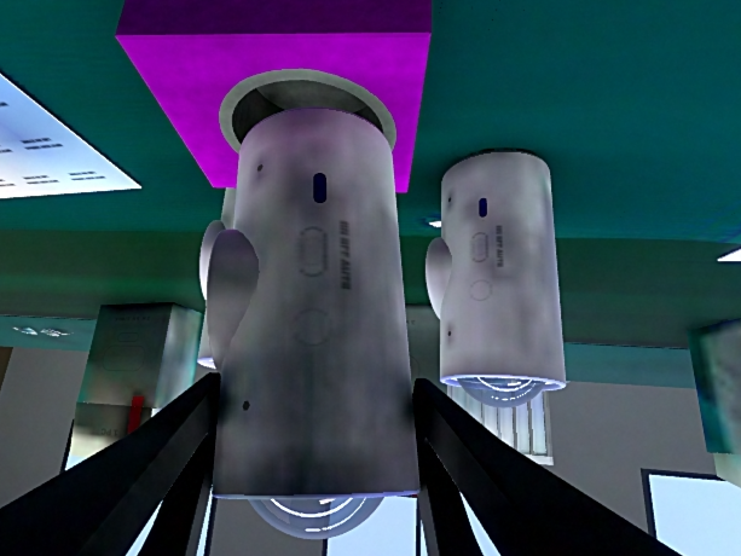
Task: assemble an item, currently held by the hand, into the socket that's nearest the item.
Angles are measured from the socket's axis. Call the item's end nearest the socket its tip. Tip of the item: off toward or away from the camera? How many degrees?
Away, 6°
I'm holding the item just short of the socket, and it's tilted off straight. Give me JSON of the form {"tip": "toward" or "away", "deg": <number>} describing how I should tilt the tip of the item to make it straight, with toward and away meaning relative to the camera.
{"tip": "toward", "deg": 6}
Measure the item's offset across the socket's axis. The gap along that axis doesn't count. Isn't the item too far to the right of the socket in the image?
Yes
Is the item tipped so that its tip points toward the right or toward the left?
Its tip points toward the left.
